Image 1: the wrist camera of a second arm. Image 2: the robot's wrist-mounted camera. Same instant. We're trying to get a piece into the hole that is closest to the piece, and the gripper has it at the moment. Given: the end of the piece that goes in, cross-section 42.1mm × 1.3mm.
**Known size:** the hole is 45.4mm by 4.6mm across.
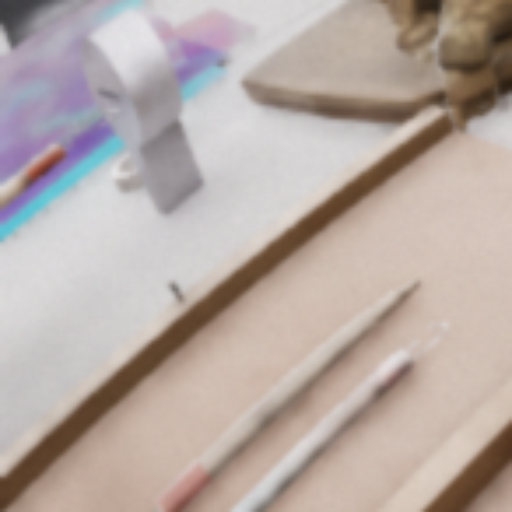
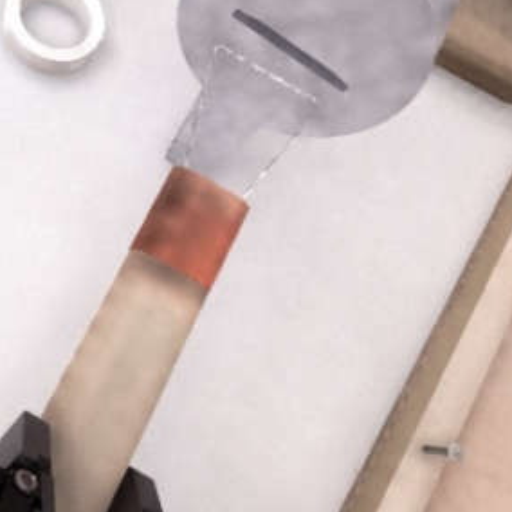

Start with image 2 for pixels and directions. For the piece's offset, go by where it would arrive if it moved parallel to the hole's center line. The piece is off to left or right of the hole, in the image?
Left
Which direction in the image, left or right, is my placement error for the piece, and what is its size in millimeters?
Left, 3 mm
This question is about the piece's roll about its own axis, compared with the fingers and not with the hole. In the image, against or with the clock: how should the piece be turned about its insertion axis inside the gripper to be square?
with the clock
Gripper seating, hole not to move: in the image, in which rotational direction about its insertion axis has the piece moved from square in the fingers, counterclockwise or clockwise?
Counterclockwise
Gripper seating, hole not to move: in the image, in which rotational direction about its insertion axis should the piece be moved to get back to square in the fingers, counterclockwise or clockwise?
Clockwise
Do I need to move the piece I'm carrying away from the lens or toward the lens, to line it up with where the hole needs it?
I need to move it toward the lens.
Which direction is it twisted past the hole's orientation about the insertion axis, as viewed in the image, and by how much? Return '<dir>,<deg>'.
counterclockwise,6
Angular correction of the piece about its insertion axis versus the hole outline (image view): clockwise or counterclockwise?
clockwise
